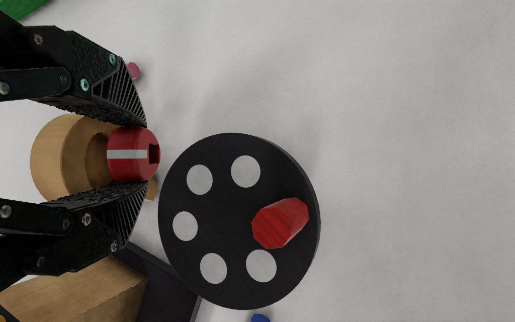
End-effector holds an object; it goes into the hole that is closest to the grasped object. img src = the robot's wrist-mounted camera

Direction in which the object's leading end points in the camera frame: [-0.99, 0.00, 0.14]
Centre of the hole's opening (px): [109, 162]

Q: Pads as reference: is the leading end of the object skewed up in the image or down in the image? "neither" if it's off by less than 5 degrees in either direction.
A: neither
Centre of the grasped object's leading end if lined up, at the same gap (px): [124, 162]
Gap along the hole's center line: 13.0 mm
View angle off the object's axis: 58.2 degrees
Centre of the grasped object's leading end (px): [121, 154]

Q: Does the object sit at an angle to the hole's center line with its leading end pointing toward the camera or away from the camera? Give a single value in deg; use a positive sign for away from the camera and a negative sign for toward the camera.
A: -13.6

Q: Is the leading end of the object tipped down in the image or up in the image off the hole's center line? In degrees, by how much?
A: 0.6 degrees down

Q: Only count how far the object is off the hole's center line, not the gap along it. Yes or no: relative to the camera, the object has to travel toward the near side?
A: No
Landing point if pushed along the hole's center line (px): [105, 154]
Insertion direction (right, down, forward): [-0.93, -0.01, 0.37]
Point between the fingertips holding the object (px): [138, 154]
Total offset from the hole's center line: 5.9 mm
